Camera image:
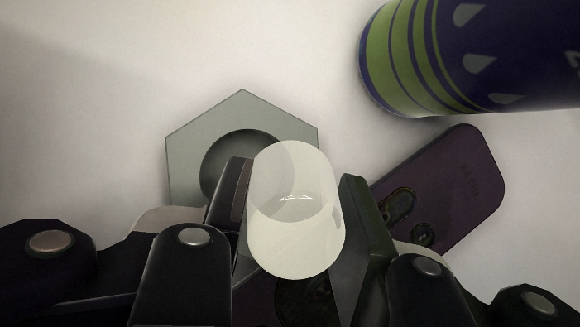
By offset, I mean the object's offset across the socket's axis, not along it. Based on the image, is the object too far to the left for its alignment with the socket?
No
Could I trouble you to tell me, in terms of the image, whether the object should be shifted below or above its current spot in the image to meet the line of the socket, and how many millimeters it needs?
Above, 1 mm
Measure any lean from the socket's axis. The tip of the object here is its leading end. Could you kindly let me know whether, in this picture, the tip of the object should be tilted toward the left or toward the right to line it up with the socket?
The tip should be tilted toward the left.
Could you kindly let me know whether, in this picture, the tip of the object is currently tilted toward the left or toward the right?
The tip is tilted toward the right.
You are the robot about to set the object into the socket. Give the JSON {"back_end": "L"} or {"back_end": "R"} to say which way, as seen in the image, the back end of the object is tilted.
{"back_end": "L"}
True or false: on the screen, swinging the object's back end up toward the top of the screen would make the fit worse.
False
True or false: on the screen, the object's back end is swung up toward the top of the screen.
False
